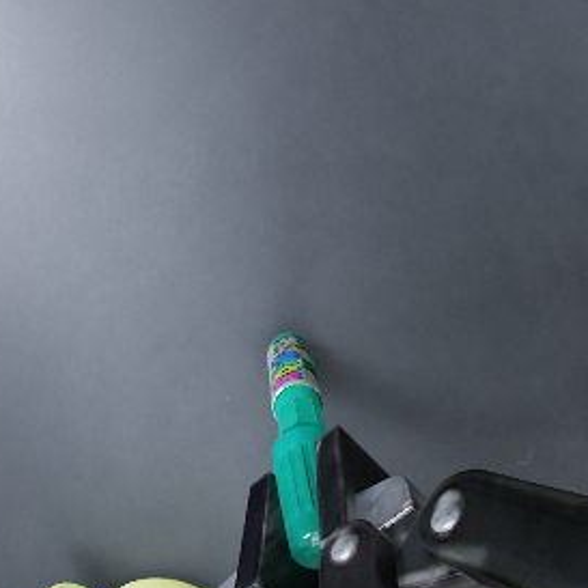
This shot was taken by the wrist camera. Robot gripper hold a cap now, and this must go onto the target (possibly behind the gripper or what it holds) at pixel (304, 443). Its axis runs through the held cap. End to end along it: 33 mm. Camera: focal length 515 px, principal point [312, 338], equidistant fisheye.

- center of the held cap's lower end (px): [304, 450]
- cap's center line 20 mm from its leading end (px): [316, 510]
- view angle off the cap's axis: 45 degrees
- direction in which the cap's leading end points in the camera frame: [-0.15, -0.53, 0.84]
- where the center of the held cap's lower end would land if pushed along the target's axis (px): [304, 444]

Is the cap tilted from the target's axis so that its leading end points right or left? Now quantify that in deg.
left, 1 degree

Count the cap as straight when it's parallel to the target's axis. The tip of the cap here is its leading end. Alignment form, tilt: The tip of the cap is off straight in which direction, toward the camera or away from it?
The tip is off straight by 22° toward the camera.
